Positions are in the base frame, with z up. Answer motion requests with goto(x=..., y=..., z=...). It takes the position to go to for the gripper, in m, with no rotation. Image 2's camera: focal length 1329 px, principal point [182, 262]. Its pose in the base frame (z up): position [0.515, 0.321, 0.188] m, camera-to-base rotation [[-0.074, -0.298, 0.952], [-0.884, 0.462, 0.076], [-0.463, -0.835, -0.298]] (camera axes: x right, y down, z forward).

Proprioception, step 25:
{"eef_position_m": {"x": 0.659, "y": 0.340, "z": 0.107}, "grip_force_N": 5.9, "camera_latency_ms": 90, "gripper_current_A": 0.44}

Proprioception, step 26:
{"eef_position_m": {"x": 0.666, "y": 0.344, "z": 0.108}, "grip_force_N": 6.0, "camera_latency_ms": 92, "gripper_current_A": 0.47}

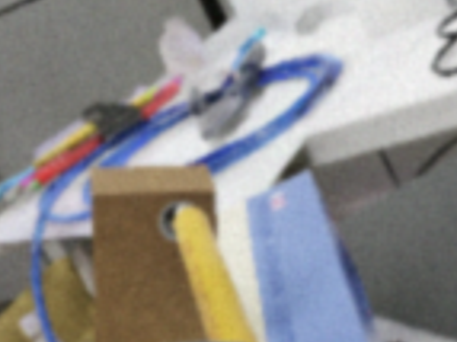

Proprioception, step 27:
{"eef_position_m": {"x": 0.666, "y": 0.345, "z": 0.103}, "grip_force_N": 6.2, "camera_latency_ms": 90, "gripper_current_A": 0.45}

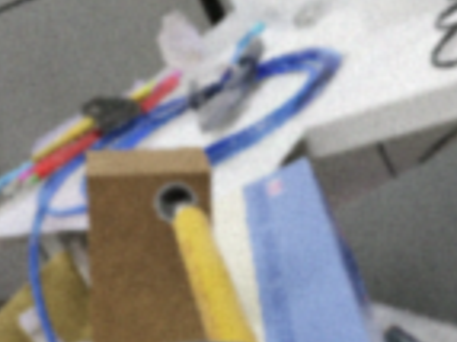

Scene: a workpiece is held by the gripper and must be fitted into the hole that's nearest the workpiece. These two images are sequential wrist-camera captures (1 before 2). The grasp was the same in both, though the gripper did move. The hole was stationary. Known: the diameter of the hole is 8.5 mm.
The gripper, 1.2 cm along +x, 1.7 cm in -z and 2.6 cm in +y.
goto(x=0.678, y=0.371, z=0.086)
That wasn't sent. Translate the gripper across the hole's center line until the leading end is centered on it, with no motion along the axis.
goto(x=0.666, y=0.347, z=0.101)
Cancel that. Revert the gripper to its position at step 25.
goto(x=0.659, y=0.340, z=0.107)
